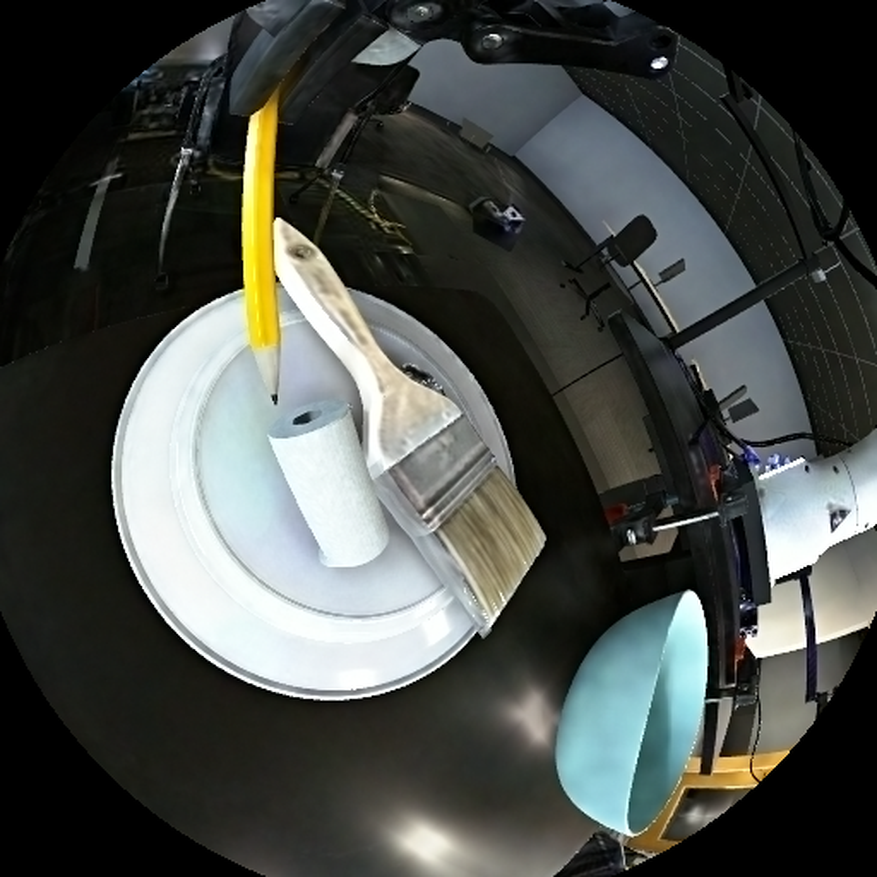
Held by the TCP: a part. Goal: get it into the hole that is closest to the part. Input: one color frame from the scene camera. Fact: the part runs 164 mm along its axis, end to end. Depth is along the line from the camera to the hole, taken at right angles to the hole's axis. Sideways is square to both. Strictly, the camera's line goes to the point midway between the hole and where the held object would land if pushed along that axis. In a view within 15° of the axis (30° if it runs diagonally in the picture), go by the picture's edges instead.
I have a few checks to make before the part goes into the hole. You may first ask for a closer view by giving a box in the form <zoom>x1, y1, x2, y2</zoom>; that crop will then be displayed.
<zoom>180, 290, 380, 490</zoom>
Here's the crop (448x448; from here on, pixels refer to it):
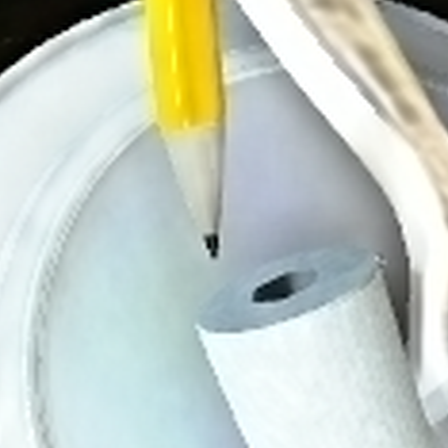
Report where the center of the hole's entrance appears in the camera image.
[284, 285]
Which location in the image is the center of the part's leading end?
[215, 258]
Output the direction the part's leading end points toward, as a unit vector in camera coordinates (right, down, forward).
[0.07, 0.94, 0.34]
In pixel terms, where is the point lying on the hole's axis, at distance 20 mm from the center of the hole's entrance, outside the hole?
[230, 110]
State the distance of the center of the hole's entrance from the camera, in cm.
8.1 cm
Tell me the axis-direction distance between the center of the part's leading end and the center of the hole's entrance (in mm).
6
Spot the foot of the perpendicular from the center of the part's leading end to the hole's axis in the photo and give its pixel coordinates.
[267, 233]
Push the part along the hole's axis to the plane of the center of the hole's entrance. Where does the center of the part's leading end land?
[234, 312]
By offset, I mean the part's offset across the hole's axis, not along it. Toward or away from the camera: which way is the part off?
Toward the camera
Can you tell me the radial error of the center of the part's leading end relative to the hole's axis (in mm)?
7
